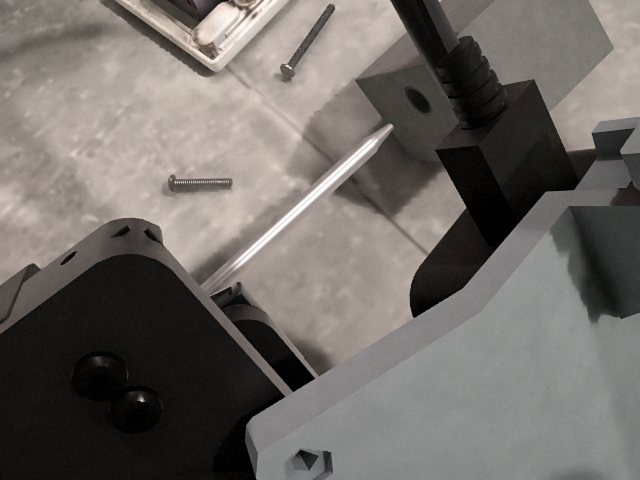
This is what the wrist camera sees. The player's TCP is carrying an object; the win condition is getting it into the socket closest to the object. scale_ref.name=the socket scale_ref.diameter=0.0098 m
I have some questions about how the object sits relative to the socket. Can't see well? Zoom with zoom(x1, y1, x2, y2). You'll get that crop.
zoom(300, 50, 460, 210)
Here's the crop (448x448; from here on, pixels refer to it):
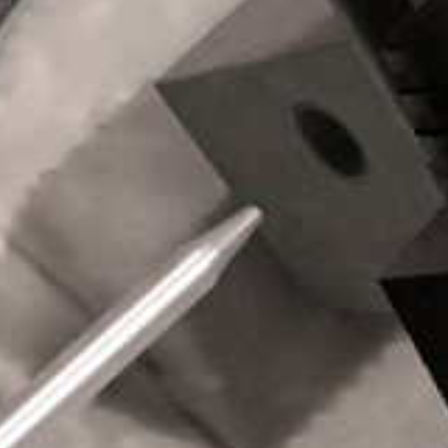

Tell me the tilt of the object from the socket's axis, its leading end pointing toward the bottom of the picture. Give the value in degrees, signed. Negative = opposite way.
1

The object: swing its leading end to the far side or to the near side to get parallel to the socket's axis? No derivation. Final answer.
near side

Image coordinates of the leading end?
[254, 213]

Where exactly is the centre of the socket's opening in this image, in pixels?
[331, 143]

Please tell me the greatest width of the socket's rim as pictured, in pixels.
87

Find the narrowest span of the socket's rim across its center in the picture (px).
36

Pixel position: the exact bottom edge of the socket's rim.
[361, 175]

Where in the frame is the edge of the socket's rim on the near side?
[345, 130]

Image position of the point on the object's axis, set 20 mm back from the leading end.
[131, 325]

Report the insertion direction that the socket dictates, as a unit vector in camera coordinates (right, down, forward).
[0.71, -0.68, 0.15]

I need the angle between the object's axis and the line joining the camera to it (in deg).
62

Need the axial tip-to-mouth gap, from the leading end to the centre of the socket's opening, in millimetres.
12.4

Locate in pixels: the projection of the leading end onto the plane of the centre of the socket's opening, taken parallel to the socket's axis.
[331, 141]
